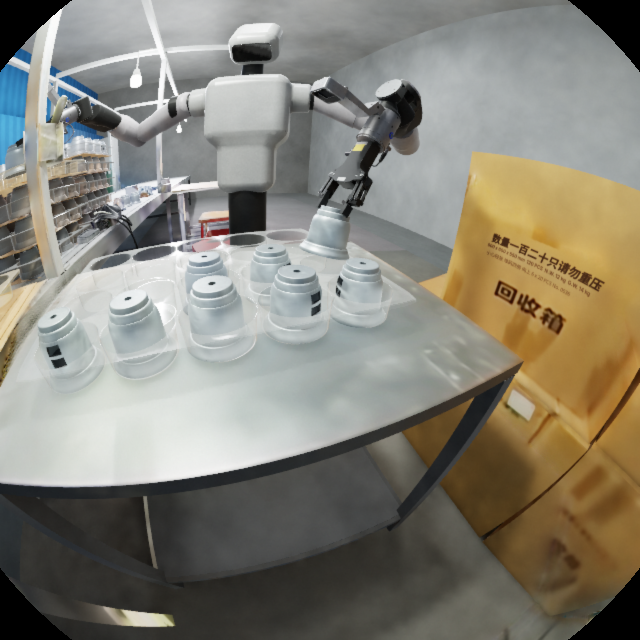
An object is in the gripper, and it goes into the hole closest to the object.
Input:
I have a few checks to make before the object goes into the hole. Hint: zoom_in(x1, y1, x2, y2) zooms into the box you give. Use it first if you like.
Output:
zoom_in(270, 200, 380, 310)
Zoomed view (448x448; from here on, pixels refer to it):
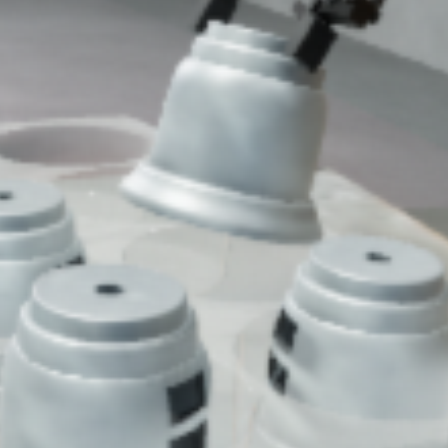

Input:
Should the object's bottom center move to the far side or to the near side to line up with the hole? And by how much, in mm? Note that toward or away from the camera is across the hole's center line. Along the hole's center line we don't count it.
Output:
Hard to tell from this view: somewhere between 15 mm to the near side and 7 mm to the far side. A closer look or another angle would help.

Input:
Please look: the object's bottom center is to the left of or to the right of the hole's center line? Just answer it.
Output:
Left

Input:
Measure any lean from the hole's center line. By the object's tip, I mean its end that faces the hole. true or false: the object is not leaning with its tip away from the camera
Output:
true

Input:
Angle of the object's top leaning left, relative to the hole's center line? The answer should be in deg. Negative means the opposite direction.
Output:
-10
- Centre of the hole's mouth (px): (236, 258)
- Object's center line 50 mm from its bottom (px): (248, 105)
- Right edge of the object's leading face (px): (322, 240)
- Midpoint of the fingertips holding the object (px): (249, 43)
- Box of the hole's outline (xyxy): [122, 222, 349, 301]
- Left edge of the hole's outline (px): (122, 250)
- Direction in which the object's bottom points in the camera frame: [-0.23, 0.90, 0.38]
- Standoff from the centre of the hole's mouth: 19 mm
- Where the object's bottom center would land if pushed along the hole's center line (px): (217, 256)
